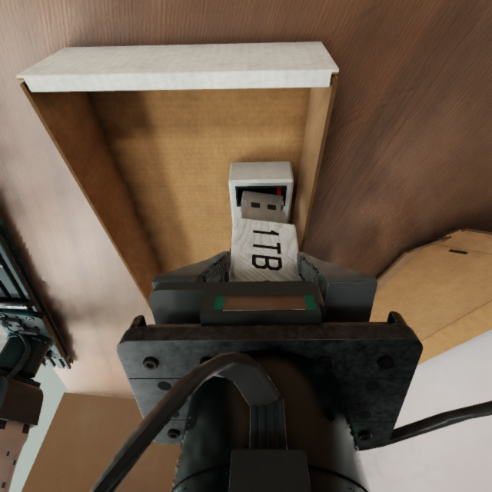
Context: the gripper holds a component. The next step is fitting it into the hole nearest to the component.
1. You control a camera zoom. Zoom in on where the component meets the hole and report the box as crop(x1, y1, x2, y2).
crop(200, 160, 340, 300)
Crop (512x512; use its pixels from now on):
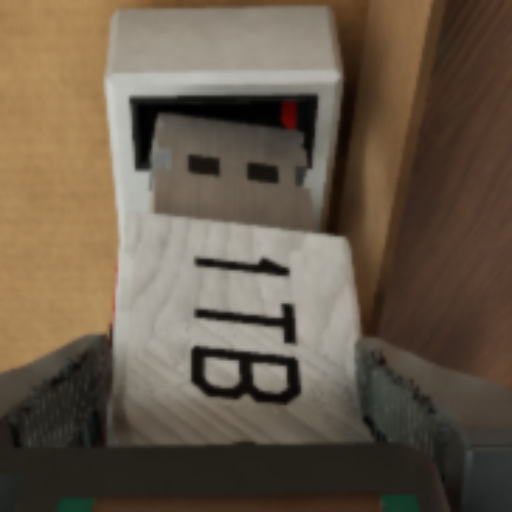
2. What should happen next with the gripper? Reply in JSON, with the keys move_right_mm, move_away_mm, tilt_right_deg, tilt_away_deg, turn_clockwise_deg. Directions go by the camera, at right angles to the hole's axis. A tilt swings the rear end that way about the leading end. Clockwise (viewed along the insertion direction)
{"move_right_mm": -0.6, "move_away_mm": -0.1, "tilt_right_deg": 0, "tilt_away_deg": 0, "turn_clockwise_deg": -10}
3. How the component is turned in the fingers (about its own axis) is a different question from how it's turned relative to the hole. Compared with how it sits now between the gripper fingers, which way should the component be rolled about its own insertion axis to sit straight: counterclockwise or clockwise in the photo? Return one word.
counterclockwise
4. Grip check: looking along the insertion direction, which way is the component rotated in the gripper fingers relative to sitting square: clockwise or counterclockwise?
Clockwise
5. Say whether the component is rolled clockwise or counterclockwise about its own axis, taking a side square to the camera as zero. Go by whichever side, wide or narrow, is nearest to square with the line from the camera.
Clockwise
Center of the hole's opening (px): [223, 133]
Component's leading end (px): [226, 139]
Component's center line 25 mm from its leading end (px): [228, 212]
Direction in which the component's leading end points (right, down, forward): [0.02, -0.75, 0.66]
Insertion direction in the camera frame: [0.02, -0.75, 0.66]
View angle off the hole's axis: 38.6 degrees
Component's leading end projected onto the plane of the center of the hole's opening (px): [226, 133]
